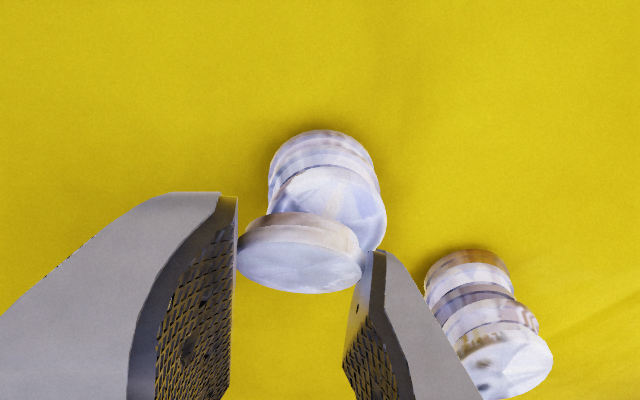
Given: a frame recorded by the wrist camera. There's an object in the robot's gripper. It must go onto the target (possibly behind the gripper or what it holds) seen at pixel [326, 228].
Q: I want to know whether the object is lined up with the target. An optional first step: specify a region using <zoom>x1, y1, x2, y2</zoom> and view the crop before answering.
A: <zoom>150, 110, 440, 400</zoom>
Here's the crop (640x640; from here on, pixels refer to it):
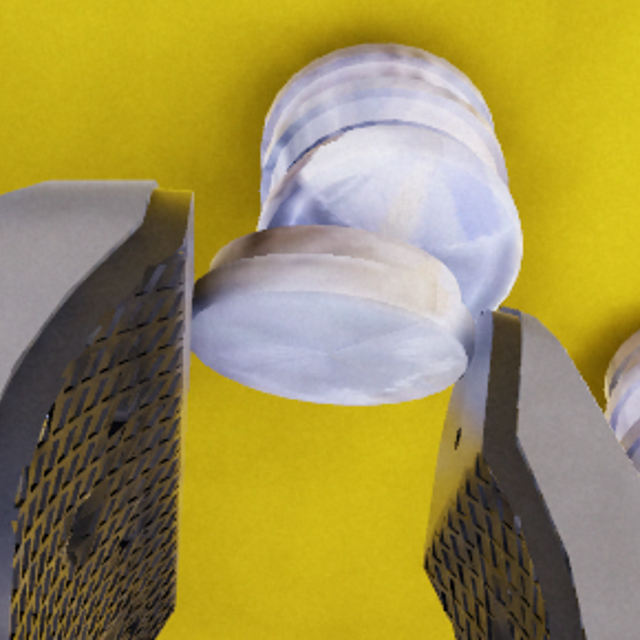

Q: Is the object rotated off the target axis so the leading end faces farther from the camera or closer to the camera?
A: closer

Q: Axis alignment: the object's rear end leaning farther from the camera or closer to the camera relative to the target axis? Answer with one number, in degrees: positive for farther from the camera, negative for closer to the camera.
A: 23.4

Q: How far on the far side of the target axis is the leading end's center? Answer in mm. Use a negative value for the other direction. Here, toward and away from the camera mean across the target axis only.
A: -1.0

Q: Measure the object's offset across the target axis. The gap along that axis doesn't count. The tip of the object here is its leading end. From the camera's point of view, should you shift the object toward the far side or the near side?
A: The far side

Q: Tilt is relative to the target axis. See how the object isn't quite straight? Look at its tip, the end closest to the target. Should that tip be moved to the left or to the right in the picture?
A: Left

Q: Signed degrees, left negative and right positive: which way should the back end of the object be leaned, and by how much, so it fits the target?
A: +6.1°
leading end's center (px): [334, 288]
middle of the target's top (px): [389, 262]
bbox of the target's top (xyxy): [254, 148, 523, 361]
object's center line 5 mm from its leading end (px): [328, 338]
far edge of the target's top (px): [389, 361]
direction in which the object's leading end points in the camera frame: [0.08, -0.85, 0.53]
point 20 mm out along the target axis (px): [398, 417]
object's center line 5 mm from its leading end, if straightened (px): [333, 325]
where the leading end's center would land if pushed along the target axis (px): [334, 255]
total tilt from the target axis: 24.1°
